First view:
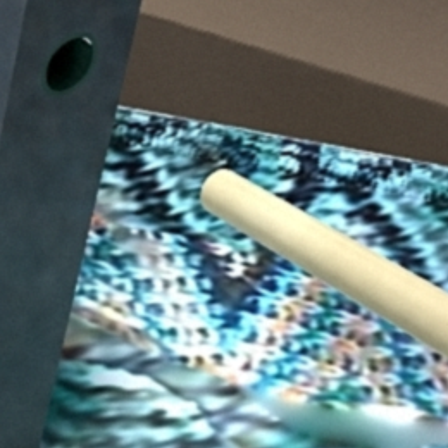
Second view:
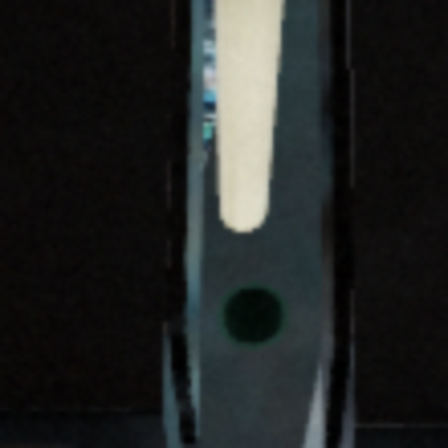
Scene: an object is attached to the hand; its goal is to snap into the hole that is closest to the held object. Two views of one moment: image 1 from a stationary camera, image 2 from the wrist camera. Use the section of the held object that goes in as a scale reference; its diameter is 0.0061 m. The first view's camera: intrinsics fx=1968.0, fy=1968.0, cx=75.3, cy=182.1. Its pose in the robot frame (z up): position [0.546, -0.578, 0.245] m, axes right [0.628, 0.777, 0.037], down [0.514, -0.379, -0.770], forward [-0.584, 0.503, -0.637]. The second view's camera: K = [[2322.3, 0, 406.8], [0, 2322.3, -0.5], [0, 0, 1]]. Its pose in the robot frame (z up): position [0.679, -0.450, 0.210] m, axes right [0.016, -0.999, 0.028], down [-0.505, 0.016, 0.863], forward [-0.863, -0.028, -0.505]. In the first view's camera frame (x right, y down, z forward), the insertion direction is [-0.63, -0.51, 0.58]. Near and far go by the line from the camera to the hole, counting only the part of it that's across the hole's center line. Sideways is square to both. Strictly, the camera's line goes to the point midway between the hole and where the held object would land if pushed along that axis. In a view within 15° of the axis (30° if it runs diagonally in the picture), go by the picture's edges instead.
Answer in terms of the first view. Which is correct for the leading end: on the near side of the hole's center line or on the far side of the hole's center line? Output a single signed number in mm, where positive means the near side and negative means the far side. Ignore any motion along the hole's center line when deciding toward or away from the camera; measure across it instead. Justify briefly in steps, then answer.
The first view: leading end at [213, 187], hole at [69, 64]
The second view: leading end at [243, 210], hole at [253, 315]
Let g be the gap along the axis, d the offset away from the first view's camera, and s the offset downward in the first view
s ≈ 1.3 mm
In the first view it looks 24.4 mm out along the axis: 0.79 g + 0.62 d = 24.4
In the second view it looks 0.2 mm across the axis (right is positive): -0.58 d + 0.82 s = 0.2
Solving: g = 29.7 mm, d = 1.5 mm
Answer: -1.5
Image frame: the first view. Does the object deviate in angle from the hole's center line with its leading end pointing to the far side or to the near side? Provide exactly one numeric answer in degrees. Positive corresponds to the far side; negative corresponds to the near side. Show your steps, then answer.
If it were straight, the object would be seen about 57° from end-on
It's seen about 47° from end-on
Its tail end leans 57 - 47 = 10° to the near side, so its leading end points to the far side
Answer: +10
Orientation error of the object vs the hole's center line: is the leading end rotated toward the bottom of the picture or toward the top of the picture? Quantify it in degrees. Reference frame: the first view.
5° down
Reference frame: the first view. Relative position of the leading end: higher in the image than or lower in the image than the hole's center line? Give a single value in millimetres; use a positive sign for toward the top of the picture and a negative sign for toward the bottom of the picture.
-1.3
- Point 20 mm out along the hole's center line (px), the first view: [165, 137]
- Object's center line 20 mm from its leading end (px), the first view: [317, 248]
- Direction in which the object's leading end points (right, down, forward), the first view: [-0.58, -0.37, 0.72]
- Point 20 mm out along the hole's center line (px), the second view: [246, 256]
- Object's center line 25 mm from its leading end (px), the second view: [244, 159]
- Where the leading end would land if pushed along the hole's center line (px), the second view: [252, 301]
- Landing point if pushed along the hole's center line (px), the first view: [69, 76]
